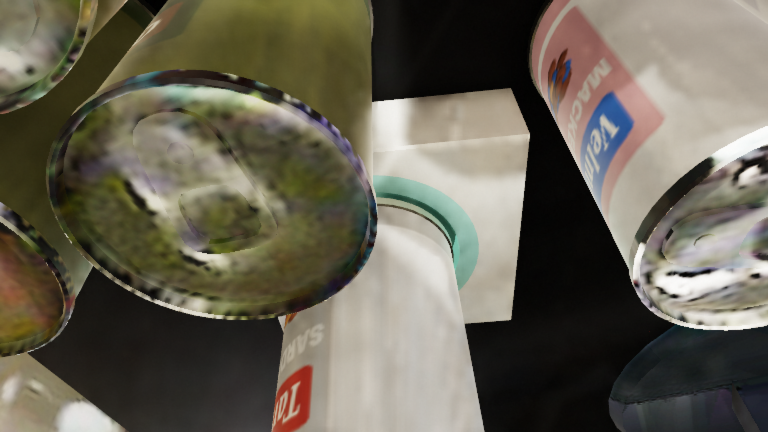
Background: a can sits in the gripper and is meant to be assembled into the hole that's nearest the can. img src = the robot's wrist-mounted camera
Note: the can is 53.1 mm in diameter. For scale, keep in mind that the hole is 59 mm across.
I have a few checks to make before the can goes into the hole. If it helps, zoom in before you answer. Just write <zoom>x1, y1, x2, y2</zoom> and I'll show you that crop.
<zoom>240, 52, 620, 432</zoom>
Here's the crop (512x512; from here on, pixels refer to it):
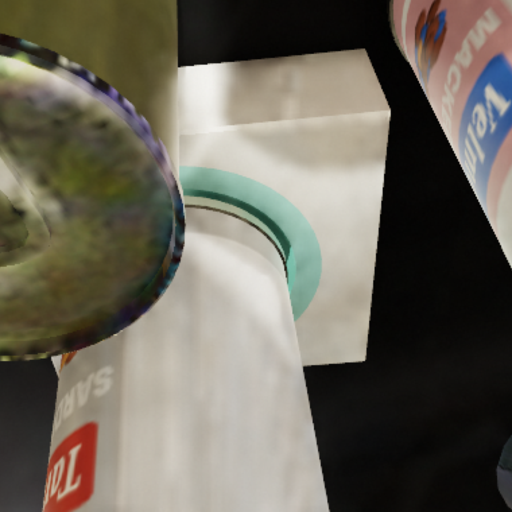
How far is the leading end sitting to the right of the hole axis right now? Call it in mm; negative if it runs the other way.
-1
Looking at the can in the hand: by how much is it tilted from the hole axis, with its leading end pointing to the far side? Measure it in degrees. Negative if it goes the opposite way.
0
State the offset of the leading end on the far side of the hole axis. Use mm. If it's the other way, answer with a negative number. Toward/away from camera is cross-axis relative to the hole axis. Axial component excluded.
-5
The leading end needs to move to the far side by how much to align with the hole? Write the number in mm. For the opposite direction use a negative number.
5
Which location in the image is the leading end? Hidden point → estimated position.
(178, 278)
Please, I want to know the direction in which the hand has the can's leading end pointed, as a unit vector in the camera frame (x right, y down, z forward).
[-0.04, -0.67, 0.74]
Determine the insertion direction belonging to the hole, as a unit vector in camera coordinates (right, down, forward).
[-0.02, -0.67, 0.74]
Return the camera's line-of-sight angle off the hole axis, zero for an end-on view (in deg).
46
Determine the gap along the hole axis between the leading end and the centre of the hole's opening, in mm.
5
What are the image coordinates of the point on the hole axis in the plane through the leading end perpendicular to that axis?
(180, 293)
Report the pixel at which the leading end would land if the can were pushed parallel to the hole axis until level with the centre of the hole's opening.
(178, 263)
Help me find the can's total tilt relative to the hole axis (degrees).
1
